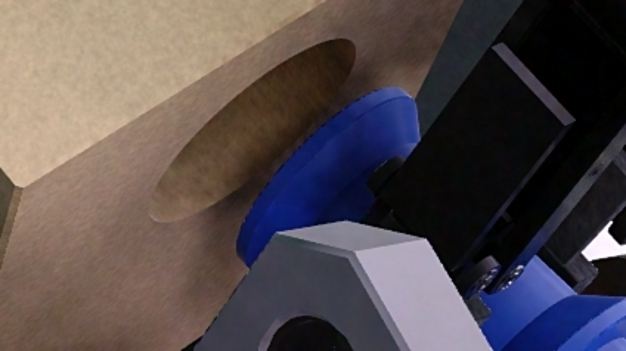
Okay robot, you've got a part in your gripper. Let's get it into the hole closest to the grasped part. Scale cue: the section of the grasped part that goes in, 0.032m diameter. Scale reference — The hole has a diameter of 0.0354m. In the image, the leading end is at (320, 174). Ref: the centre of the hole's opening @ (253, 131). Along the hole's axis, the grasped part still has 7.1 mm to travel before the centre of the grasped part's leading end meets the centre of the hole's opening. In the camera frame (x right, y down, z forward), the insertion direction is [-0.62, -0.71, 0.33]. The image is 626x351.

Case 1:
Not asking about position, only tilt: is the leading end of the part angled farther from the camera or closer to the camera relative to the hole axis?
farther
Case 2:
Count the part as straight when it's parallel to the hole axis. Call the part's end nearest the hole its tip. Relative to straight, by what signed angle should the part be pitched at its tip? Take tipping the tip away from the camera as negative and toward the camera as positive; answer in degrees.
+2°
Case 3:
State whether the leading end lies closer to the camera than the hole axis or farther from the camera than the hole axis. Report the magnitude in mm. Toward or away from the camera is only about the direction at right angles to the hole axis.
farther, 12.8 mm
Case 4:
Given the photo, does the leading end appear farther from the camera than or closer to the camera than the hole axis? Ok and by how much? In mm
farther, 12.8 mm
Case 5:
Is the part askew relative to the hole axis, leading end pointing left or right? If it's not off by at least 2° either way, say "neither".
left
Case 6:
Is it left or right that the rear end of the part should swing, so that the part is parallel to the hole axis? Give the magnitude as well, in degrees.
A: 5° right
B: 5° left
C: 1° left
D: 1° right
B
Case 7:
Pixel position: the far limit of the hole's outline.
(277, 157)
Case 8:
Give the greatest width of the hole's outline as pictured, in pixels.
266 px
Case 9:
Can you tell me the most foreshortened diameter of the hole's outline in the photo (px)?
74 px
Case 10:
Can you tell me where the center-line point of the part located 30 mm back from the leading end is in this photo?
(478, 325)
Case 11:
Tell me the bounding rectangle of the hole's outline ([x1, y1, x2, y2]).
[149, 38, 356, 222]
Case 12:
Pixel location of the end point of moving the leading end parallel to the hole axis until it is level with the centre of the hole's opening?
(287, 136)
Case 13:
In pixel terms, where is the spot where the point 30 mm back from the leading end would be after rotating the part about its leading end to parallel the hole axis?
(465, 339)
